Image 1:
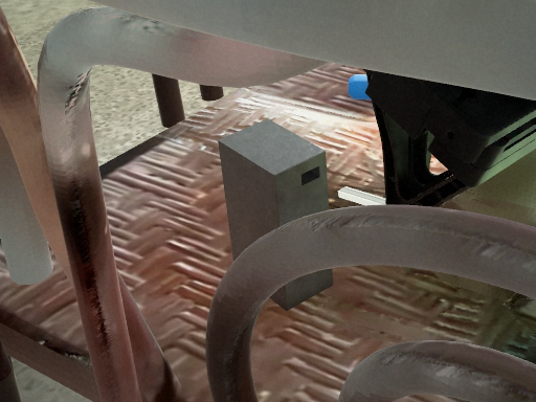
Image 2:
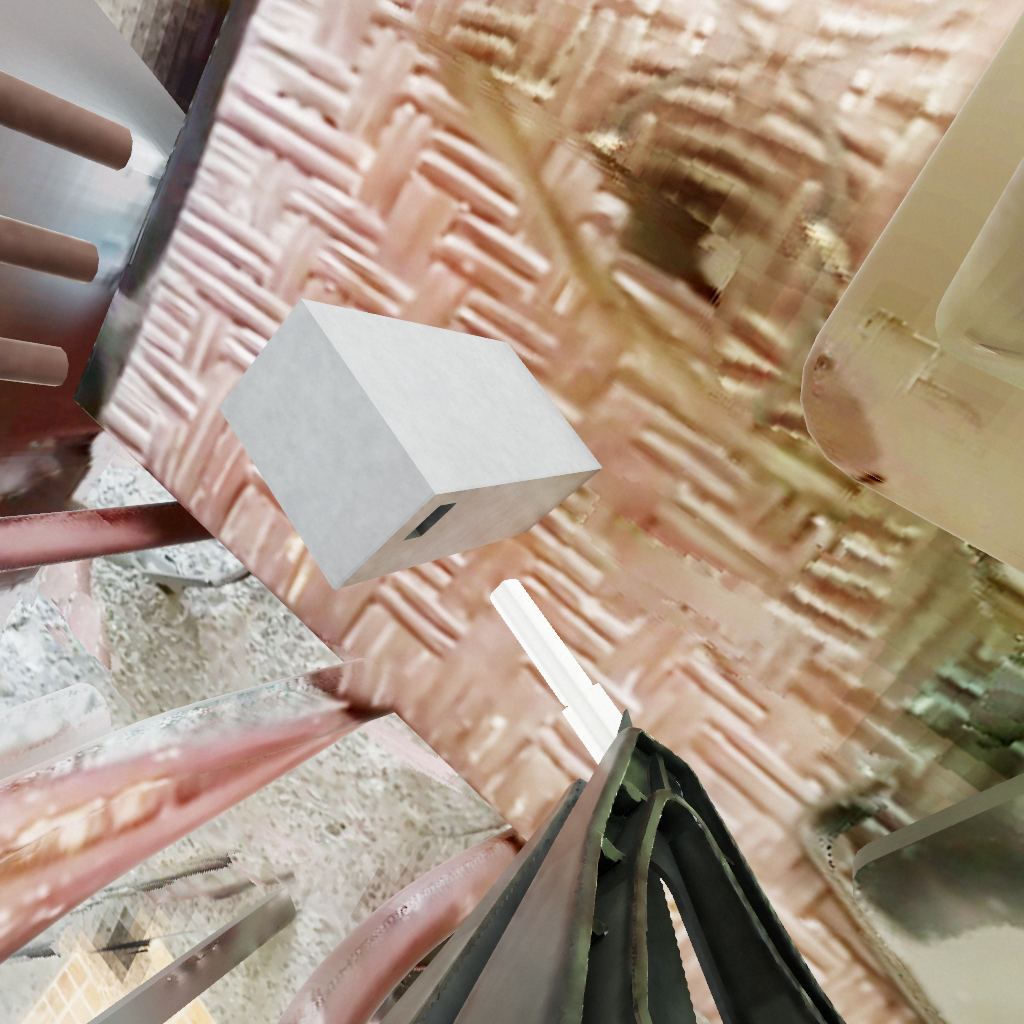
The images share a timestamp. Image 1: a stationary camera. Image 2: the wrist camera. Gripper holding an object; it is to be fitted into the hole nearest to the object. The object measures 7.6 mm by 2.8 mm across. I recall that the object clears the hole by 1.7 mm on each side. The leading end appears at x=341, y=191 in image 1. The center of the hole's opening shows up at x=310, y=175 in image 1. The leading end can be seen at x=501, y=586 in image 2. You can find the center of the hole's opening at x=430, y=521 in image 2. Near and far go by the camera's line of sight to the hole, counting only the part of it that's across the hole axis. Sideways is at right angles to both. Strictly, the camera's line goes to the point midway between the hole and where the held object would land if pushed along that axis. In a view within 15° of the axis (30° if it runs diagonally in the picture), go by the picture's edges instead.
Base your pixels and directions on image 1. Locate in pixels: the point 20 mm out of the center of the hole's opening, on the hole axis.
x=339, y=192
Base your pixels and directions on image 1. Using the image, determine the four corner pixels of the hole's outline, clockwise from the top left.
x=301, y=174, x=319, y=165, x=320, y=177, x=301, y=185
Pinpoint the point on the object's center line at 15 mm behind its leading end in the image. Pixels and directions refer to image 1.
x=365, y=199
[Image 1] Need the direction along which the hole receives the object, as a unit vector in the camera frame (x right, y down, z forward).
[-0.60, -0.40, 0.69]
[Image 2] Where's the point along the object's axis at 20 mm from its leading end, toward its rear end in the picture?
x=566, y=678
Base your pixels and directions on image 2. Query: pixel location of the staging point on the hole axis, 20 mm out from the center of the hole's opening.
x=490, y=610
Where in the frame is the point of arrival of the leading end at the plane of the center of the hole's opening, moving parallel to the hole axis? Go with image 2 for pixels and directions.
x=448, y=509
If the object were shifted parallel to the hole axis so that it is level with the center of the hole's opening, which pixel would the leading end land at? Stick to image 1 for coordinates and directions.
x=316, y=176
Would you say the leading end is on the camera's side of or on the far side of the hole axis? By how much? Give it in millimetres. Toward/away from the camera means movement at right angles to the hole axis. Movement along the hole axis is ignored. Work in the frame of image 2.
0 mm
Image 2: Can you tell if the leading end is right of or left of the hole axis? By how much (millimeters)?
4 mm right
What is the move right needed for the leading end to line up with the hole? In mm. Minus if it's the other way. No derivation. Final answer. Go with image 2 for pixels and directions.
-4
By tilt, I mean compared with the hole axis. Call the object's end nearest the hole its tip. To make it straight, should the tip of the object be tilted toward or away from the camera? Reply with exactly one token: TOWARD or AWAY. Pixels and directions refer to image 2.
TOWARD
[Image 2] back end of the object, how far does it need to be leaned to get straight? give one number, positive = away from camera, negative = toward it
+10°
